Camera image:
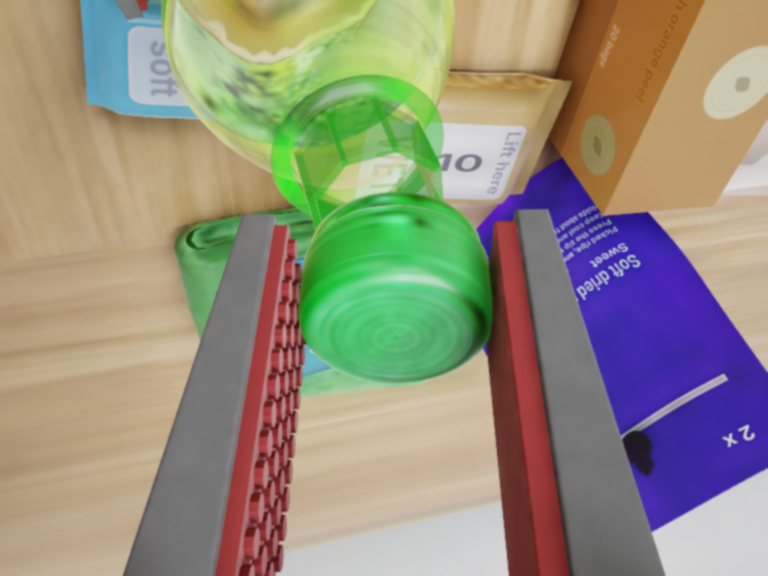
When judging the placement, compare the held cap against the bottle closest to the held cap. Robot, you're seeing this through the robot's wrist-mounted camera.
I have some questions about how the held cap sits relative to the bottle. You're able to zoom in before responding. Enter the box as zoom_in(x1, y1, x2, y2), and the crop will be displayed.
zoom_in(280, 90, 630, 440)
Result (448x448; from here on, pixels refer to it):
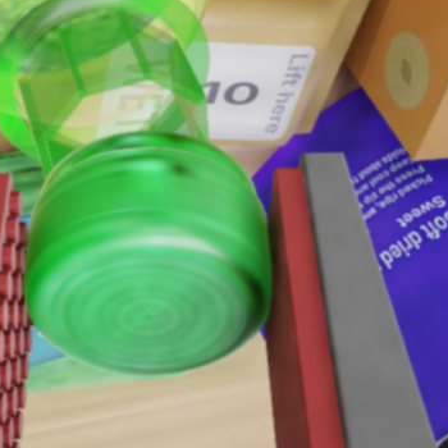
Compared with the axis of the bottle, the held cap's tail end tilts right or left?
left
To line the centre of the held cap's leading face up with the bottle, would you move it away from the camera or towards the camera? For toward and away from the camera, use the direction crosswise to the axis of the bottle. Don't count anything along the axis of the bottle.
towards
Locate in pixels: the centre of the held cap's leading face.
(148, 210)
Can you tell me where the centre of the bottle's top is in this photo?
(126, 147)
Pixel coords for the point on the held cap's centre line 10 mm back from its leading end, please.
(148, 270)
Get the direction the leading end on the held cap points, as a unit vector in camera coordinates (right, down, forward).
[0.01, -0.76, 0.64]
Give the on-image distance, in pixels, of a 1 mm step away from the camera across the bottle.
5.5
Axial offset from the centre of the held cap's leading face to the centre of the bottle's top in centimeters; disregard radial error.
0.90 cm
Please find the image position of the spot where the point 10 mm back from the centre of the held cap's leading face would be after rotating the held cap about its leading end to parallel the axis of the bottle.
(170, 267)
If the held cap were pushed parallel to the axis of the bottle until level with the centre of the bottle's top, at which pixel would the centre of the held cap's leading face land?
(130, 163)
